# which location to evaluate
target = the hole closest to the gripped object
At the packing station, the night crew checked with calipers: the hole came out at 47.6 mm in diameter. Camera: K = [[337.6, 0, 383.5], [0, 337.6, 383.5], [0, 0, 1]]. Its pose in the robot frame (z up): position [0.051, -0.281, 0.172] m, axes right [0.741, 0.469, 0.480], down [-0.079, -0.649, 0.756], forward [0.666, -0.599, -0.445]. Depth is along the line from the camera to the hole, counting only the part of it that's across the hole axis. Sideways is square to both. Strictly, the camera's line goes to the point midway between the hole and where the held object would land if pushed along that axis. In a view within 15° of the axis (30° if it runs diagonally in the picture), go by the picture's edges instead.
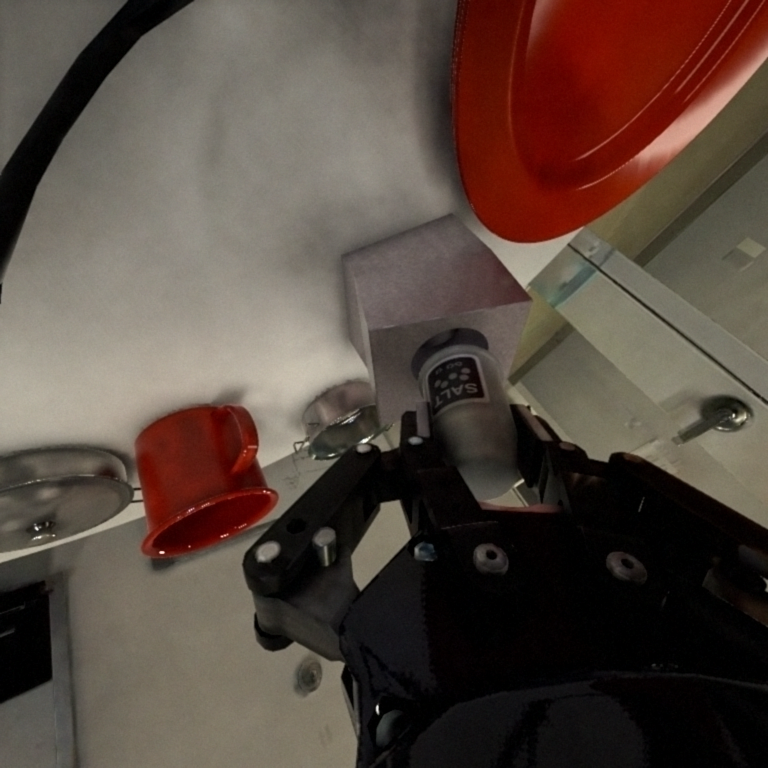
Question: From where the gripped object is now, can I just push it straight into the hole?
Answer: Not yet. Swing the gripped object's back end 7.1 degrees right and 18.4 degrees away from the camera, pivoting on its leading end. Then push it straight in.

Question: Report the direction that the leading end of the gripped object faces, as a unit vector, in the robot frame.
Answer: [0.63, -0.09, -0.77]

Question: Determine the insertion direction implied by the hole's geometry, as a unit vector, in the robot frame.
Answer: [0.35, 0.00, -0.94]

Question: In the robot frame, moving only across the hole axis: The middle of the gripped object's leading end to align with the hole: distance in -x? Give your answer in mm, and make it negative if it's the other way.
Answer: -0.1

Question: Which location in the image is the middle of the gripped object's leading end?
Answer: [459, 379]

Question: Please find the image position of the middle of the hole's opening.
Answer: [449, 359]

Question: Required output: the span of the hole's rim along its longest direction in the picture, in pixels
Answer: 82 px

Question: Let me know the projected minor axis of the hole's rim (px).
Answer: 52 px

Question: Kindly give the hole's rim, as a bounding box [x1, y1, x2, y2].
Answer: [410, 327, 488, 386]

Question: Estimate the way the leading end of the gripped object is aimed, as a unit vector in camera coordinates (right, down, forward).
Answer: [0.06, -0.58, 0.81]

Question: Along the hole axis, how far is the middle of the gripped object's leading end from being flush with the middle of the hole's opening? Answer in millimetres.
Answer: 16.9 mm

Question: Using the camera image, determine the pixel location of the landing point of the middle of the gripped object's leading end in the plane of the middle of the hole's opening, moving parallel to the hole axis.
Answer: [449, 358]
